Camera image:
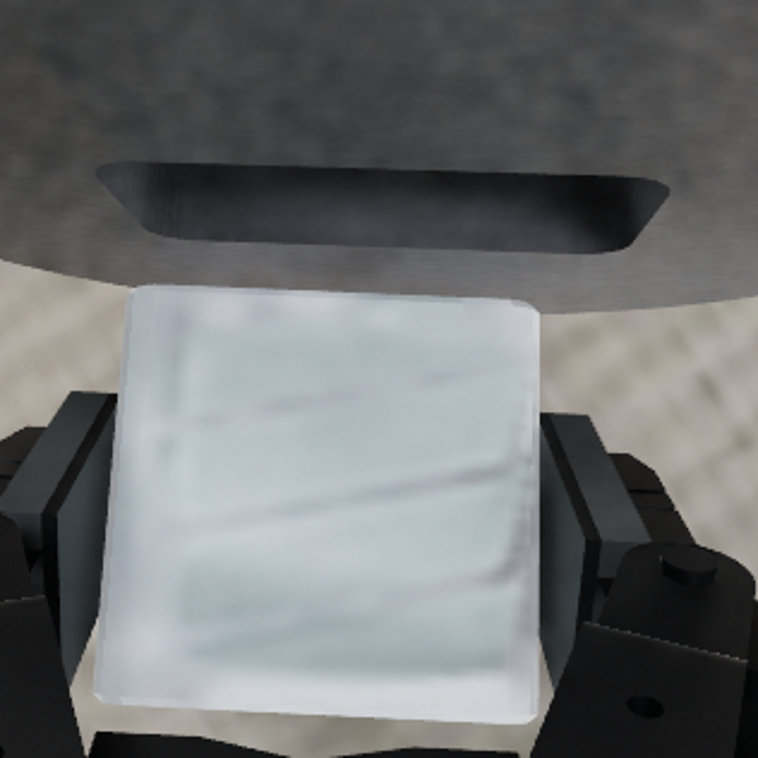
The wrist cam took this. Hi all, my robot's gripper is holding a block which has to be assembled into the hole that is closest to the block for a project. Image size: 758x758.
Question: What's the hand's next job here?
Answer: Swing the block's tail end 3 degrees away from the camera, pivoting on its leading end. Roll it 4 degrees counterclockwise, as seen from its tail end. Move the block 5.0 mm right and 30.8 mm towards the camera. Then guide it straight in.
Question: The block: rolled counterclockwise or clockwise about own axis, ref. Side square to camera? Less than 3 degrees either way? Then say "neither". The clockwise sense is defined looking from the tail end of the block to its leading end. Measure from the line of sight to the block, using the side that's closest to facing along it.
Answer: neither
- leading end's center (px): (333, 313)
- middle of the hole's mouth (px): (380, 212)
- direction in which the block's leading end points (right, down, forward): [0.05, -0.97, 0.23]
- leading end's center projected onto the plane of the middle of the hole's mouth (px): (335, 269)
